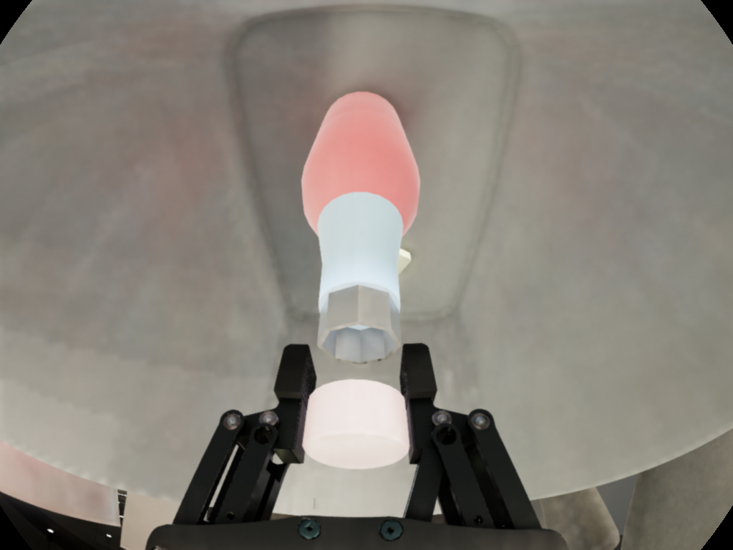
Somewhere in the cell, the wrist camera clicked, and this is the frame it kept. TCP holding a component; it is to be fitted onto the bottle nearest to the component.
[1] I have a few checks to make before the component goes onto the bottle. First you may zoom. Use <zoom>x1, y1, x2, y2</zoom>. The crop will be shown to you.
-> <zoom>220, 240, 450, 470</zoom>
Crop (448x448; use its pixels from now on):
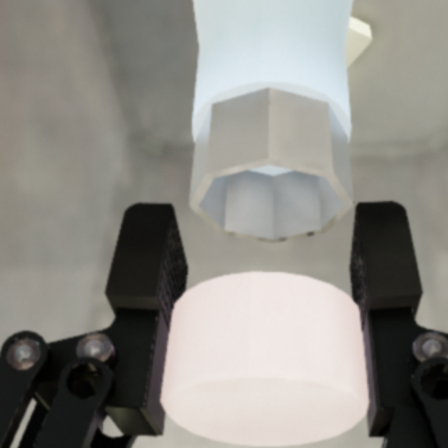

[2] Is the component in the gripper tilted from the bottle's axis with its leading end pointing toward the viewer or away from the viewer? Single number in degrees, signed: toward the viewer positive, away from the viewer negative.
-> -11.6

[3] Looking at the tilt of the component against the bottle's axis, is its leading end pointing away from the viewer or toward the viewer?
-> away

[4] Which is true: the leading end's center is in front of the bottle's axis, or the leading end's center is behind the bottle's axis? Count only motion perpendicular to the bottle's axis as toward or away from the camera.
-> behind

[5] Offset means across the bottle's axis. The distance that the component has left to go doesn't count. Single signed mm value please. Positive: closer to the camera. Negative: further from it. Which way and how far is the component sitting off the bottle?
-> -14.4

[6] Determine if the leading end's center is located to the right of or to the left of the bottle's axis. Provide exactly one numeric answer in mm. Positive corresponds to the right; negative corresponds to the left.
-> -0.6
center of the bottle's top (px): [271, 205]
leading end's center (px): [266, 325]
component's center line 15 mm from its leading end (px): [265, 411]
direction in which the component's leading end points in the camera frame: [0.00, -0.56, 0.83]

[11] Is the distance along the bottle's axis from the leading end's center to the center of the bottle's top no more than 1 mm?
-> no
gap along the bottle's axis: 13.9 mm
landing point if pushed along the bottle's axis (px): [267, 248]
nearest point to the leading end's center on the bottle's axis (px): [271, 292]
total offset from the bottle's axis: 14.4 mm
